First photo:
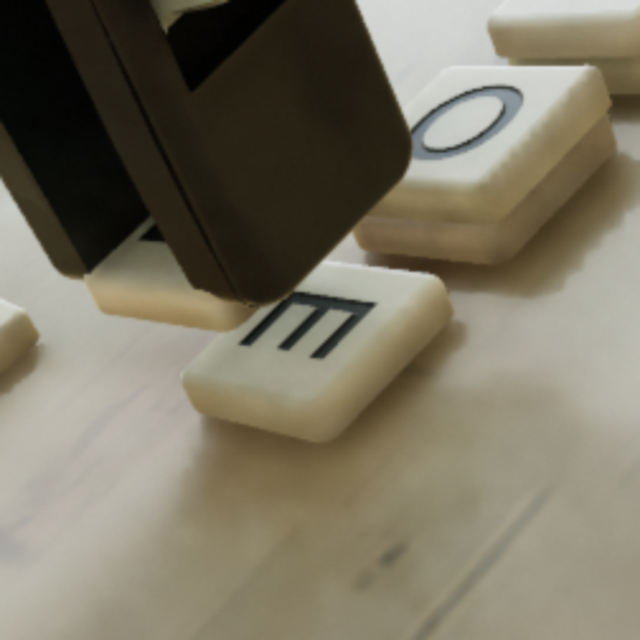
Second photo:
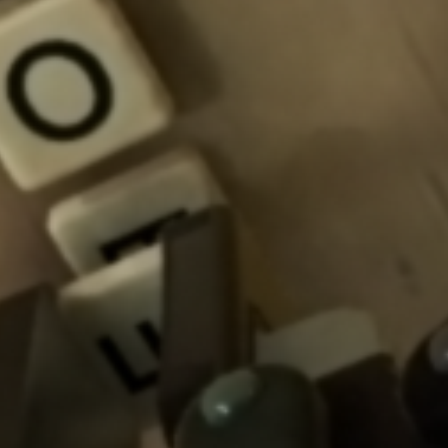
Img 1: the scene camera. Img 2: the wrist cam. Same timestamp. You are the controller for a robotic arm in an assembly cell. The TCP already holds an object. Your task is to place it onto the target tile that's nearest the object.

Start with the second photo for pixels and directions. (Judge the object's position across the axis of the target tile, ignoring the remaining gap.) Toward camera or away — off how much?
3 mm away from the camera.
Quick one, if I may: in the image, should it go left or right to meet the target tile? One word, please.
left
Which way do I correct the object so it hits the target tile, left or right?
left
